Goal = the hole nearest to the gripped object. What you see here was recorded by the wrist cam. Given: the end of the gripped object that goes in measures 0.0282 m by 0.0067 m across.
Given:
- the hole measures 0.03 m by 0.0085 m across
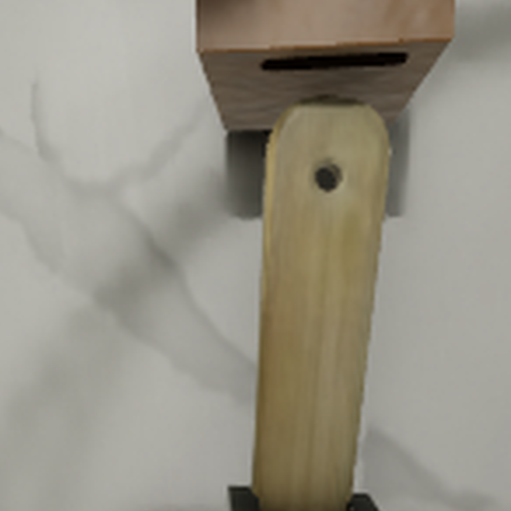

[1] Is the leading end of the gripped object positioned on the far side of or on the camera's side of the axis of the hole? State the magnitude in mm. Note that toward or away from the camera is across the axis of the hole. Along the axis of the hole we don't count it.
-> far side, 12.0 mm
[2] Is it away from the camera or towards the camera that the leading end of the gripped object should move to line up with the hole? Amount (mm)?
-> towards, 12.0 mm
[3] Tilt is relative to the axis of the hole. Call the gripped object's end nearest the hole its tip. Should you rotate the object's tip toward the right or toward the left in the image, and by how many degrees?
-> Toward the left, 4°
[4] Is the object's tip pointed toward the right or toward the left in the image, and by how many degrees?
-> Toward the right, 4°
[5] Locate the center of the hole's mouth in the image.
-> (333, 61)
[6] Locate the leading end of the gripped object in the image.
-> (332, 97)
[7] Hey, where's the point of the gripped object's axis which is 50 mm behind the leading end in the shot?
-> (313, 318)
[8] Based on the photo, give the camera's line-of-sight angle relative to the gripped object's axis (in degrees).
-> 75°
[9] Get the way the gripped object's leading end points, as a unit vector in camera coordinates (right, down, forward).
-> [0.06, -0.99, -0.16]
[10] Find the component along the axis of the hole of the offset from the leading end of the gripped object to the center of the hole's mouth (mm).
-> 3.9 mm
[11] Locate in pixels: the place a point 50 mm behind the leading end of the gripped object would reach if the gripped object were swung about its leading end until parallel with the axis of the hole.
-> (328, 319)
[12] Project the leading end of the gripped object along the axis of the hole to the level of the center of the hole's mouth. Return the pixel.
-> (333, 79)
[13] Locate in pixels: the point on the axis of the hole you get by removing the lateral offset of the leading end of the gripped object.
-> (332, 81)
